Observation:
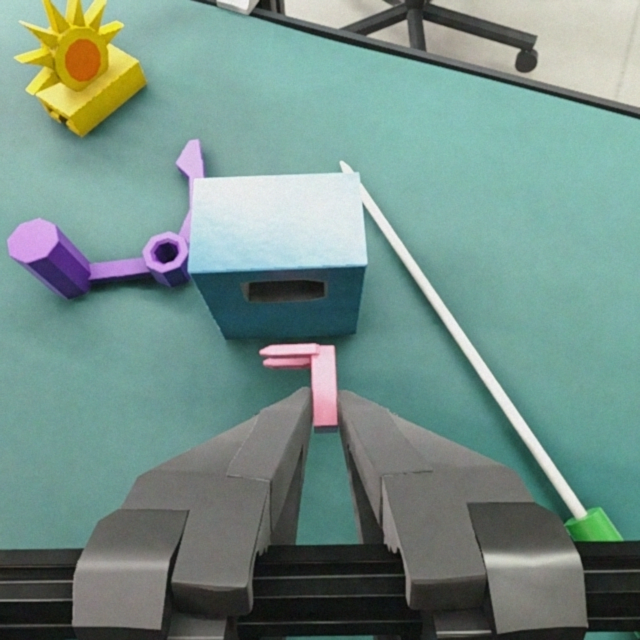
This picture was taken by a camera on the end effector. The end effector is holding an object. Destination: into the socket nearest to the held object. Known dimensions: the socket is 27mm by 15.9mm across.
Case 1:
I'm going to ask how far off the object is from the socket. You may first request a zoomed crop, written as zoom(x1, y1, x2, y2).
zoom(220, 240, 380, 400)
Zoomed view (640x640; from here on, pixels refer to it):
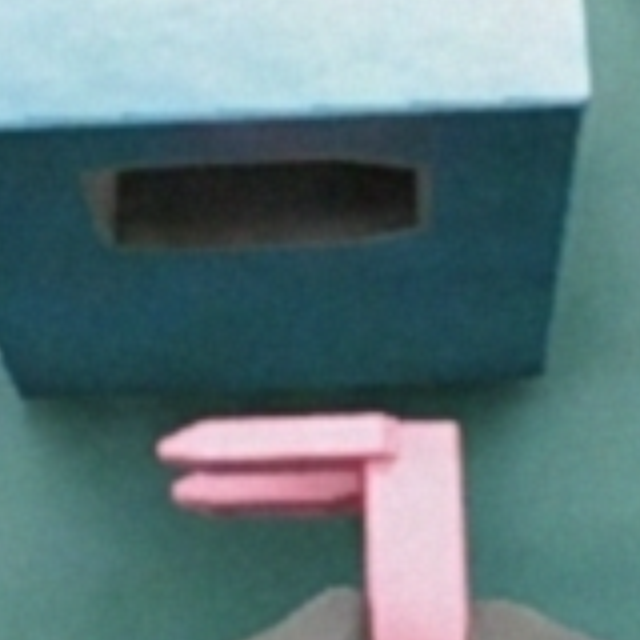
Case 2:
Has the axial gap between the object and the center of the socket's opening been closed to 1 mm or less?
no
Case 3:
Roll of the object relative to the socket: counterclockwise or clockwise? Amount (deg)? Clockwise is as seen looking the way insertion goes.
clockwise, 0.3 degrees
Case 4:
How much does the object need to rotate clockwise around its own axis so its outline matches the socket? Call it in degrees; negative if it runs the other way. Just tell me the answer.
-0.3
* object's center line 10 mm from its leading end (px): (313, 559)
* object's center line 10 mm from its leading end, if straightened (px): (314, 561)
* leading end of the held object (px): (311, 450)
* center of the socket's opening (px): (261, 205)
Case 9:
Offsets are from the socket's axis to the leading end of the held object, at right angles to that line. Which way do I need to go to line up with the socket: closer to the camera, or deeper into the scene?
Closer to the camera.
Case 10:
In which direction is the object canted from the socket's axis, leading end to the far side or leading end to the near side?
far side
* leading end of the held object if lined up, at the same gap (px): (264, 414)
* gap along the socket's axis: 19 mm
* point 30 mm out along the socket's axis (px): (266, 539)
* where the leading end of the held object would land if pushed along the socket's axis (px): (306, 251)
